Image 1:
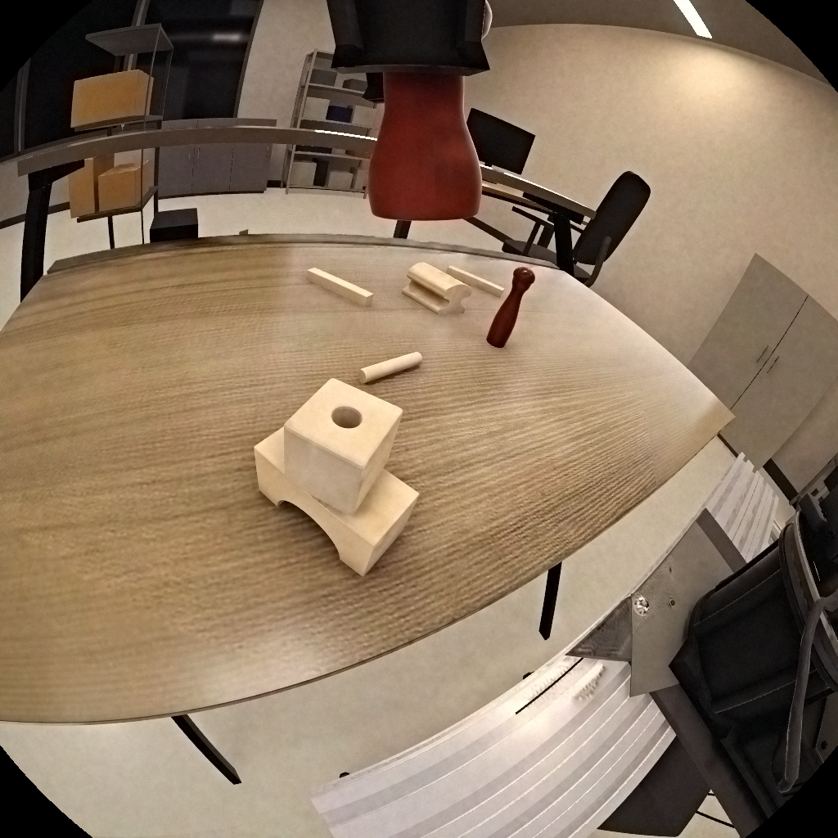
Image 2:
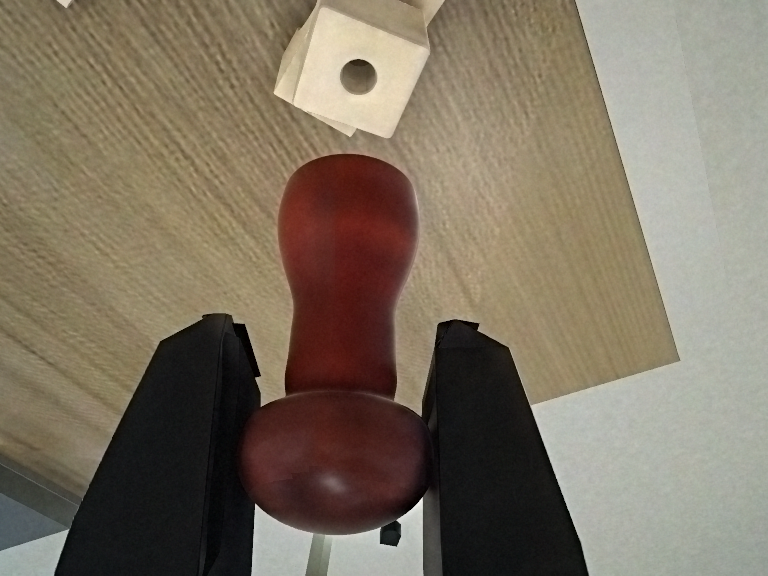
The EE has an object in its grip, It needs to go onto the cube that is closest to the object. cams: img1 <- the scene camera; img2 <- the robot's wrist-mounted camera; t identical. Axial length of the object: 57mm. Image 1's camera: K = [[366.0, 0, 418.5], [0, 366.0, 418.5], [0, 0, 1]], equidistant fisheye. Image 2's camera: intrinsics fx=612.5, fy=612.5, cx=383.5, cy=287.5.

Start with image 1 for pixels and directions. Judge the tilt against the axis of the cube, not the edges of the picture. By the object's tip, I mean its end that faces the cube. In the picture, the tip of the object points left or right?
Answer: right
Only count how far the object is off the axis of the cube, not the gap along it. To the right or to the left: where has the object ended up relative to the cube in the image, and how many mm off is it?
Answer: To the right, 7.9 mm
